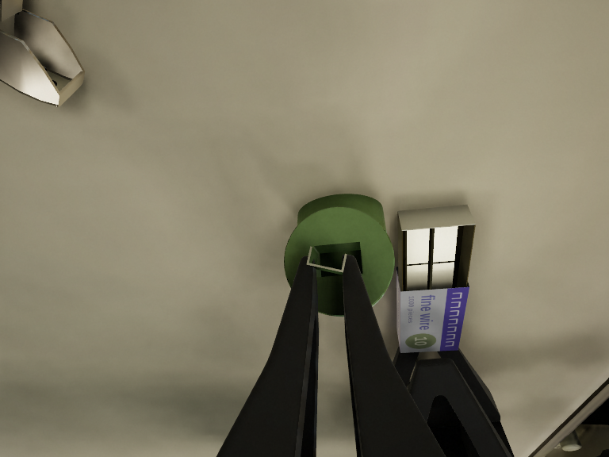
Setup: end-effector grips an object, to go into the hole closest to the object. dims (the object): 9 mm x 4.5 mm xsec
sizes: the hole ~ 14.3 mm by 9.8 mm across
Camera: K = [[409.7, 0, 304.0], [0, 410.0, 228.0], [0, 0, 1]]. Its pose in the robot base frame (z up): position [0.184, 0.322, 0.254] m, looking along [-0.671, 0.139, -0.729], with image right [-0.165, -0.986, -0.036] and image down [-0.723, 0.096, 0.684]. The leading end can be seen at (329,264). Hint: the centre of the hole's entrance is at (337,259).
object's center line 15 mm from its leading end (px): (328,261)
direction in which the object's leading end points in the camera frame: [0.09, 0.14, 0.99]

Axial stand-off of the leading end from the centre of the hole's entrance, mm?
Can't tell exactly when looking along the axis: probably 0 to 11 mm. A look from the side would help.
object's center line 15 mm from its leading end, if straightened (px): (324,257)
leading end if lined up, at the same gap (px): (337,258)

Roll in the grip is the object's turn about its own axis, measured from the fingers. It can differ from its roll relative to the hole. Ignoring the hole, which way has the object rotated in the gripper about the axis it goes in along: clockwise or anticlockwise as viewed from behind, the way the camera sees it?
clockwise

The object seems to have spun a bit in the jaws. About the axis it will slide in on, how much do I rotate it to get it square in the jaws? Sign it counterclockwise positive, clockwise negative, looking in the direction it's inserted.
14°

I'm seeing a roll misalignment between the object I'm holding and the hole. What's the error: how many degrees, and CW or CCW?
17° CW

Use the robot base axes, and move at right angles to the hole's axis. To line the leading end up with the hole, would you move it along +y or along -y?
-y

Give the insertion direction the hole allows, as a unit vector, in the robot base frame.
[-0.83, 0.00, -0.56]

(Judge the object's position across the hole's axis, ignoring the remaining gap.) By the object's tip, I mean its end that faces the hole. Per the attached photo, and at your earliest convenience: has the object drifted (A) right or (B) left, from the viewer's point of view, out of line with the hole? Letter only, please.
B

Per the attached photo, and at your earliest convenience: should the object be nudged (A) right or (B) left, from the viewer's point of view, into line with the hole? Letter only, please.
A

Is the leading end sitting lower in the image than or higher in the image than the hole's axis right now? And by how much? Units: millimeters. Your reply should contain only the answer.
1.8 mm lower

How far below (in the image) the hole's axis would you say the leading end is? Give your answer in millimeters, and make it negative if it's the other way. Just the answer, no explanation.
+1.8

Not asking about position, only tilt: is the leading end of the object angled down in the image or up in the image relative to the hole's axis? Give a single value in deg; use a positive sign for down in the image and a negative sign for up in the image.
-5

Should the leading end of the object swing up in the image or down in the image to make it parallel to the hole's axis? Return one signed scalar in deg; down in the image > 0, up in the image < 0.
+5

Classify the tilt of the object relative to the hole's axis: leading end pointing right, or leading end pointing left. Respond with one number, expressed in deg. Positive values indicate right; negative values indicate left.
-4

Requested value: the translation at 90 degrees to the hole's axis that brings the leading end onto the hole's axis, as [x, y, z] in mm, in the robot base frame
[0.9, -2.4, -1.4]
